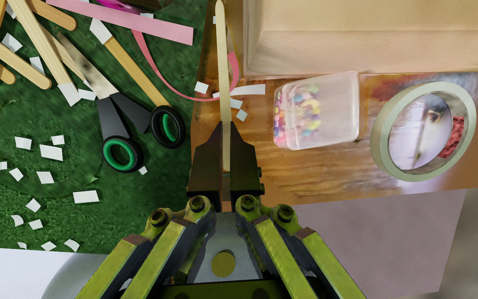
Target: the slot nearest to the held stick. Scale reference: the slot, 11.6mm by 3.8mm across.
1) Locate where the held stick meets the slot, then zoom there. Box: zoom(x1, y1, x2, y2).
zoom(170, 110, 270, 210)
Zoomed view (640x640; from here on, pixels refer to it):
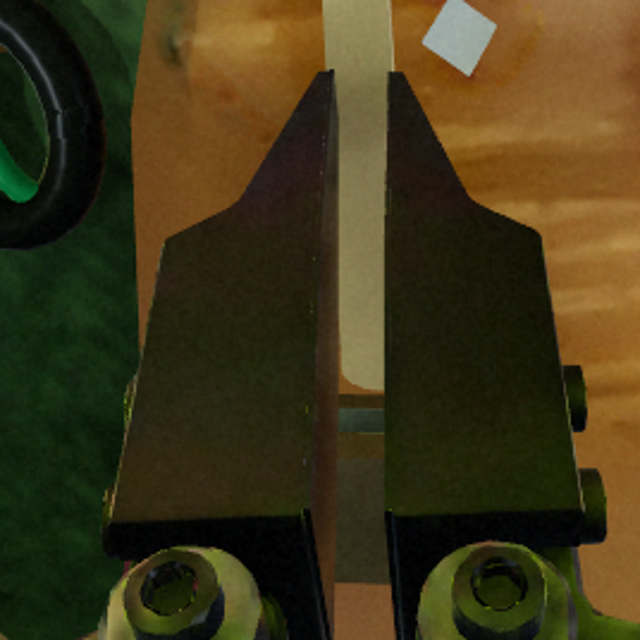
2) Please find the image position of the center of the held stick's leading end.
(378, 386)
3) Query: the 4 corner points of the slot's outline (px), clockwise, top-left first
(306, 408), (390, 410), (389, 432), (303, 430)
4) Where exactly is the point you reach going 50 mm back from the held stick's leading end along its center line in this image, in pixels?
(359, 59)
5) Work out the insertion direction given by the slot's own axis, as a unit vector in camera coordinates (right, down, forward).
[-0.01, 0.72, 0.70]
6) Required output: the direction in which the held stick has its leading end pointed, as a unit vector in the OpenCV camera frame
[0.00, 0.78, 0.63]
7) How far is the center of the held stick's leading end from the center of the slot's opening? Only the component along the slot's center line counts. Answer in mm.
3.1 mm
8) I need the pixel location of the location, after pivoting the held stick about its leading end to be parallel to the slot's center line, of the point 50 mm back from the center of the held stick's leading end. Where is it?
(361, 83)
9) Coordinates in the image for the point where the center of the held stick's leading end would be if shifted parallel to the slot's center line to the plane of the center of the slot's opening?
(379, 401)
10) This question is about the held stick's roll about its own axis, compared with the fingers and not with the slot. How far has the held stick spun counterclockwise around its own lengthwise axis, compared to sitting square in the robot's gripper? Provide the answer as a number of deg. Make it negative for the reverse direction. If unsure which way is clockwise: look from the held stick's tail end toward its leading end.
-6
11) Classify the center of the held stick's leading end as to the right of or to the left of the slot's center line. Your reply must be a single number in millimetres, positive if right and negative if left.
4.5
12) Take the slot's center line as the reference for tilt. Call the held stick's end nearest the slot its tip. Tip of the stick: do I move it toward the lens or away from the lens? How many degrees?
Away from the lens, 5°
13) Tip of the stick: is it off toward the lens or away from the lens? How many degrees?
Toward the lens, 5°
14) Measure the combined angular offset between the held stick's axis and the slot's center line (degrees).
5°
